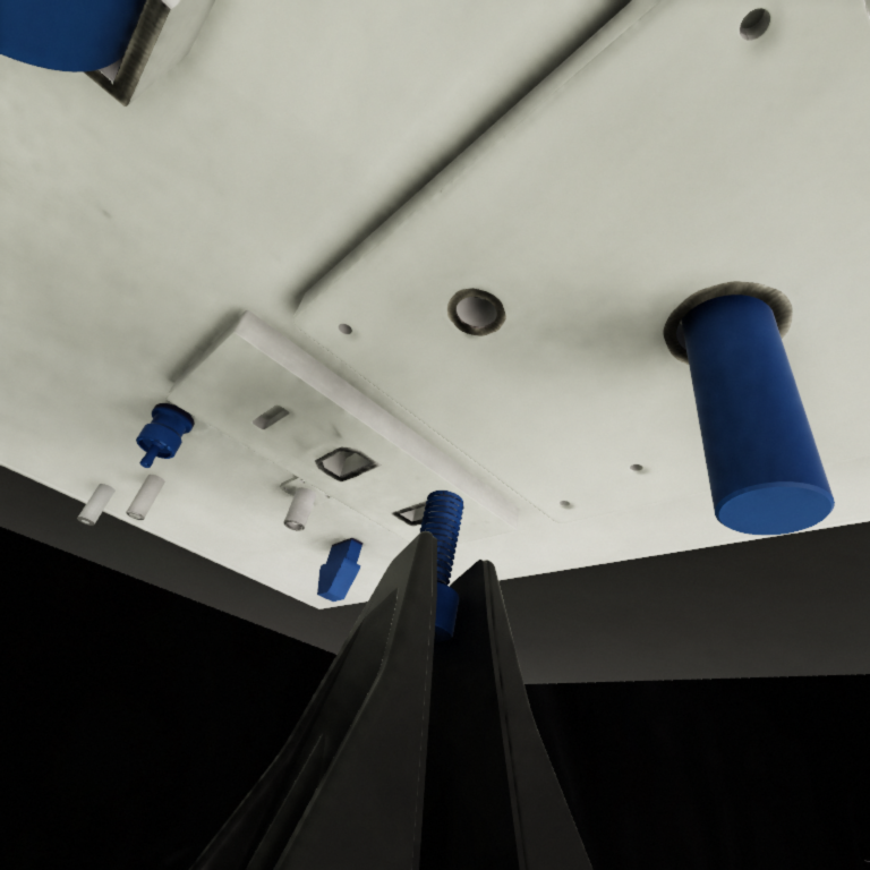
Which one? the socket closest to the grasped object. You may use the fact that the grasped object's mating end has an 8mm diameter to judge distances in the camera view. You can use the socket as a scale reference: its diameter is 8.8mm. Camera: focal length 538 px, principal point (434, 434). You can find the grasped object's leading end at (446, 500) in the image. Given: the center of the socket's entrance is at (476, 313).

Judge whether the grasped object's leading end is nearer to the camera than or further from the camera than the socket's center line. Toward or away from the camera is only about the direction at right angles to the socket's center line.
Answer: Further
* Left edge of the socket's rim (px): (455, 308)
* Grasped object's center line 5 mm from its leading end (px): (441, 520)
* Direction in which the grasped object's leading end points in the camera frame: [0.19, -0.79, 0.58]
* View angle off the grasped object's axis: 61°
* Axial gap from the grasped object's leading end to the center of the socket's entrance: 33.9 mm
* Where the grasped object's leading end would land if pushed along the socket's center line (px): (471, 382)
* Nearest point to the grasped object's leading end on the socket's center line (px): (447, 439)
